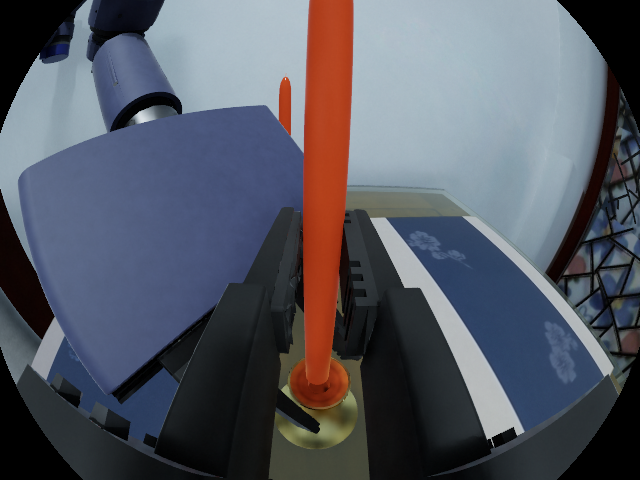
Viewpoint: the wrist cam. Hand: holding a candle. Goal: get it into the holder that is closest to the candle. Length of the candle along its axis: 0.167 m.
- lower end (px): [317, 375]
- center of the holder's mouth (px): [319, 380]
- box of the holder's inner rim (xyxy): [291, 357, 347, 406]
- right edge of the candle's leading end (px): [328, 376]
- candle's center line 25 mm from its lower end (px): [318, 351]
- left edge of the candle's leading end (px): [306, 374]
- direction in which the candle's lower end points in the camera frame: [-0.03, 0.87, 0.50]
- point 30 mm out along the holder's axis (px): [322, 356]
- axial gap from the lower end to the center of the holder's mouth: 8.4 mm
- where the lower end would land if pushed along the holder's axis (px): [316, 381]
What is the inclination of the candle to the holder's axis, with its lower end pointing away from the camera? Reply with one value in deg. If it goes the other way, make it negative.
-3
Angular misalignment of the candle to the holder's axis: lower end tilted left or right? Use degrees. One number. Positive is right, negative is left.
1
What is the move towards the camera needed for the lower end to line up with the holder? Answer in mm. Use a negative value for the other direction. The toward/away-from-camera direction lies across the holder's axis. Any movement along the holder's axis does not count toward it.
-0.8
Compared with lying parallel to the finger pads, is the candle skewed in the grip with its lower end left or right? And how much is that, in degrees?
0°
